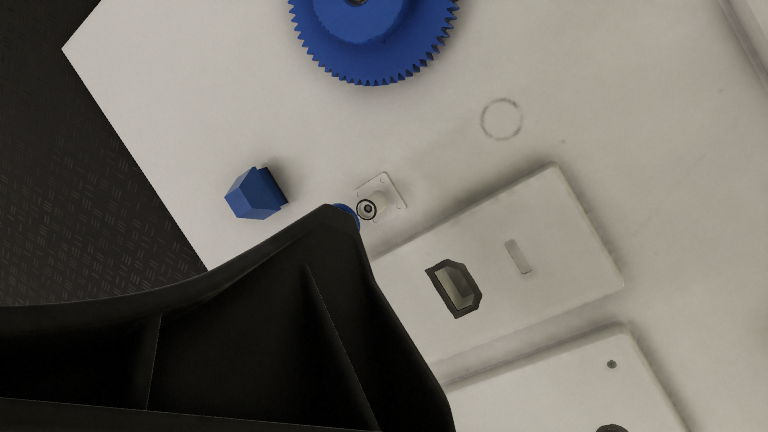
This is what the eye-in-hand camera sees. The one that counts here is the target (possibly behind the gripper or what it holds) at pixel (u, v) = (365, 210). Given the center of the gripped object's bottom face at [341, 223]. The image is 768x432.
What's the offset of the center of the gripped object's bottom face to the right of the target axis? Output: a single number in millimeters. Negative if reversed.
-0.9
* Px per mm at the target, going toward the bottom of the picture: 2.5
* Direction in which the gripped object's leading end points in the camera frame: [0.40, -0.31, 0.86]
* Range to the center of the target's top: 17.9 cm
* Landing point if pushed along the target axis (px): [363, 206]
